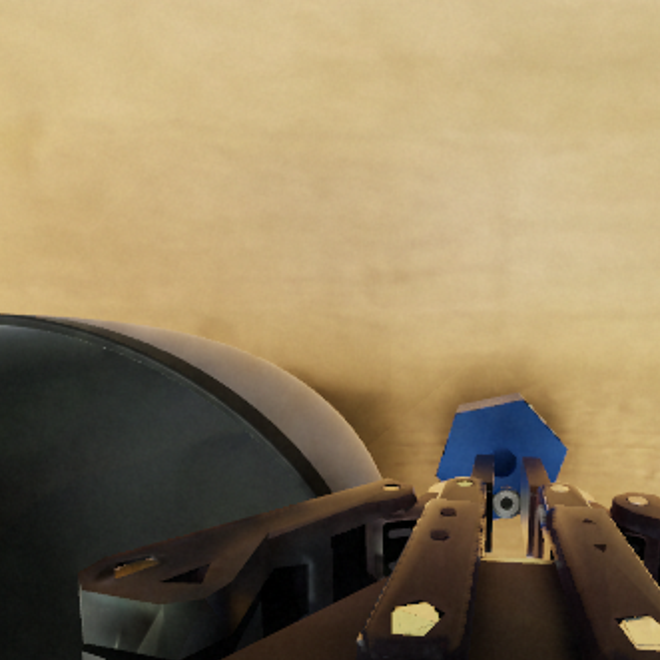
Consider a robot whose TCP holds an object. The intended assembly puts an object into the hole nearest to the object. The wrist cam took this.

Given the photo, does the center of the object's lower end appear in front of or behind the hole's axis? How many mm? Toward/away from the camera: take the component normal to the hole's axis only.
Behind, 9.7 mm
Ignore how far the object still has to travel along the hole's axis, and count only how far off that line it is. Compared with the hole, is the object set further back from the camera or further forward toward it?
Further back
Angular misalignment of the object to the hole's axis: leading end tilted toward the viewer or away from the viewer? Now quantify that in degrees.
Away, 14°
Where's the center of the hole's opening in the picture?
x=501, y=463
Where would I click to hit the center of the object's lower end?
x=506, y=499
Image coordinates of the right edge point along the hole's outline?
x=516, y=461
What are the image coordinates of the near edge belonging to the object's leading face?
x=504, y=485
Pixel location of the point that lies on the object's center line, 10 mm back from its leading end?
x=506, y=504
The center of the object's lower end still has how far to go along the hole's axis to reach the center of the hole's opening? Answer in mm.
Hard to tell from this far: about 7 to 24 mm. A closer look would settle it.
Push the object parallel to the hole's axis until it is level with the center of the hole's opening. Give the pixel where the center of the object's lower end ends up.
x=504, y=484
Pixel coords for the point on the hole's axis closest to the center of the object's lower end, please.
x=503, y=476
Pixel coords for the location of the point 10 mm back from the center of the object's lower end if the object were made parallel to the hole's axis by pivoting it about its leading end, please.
x=507, y=510
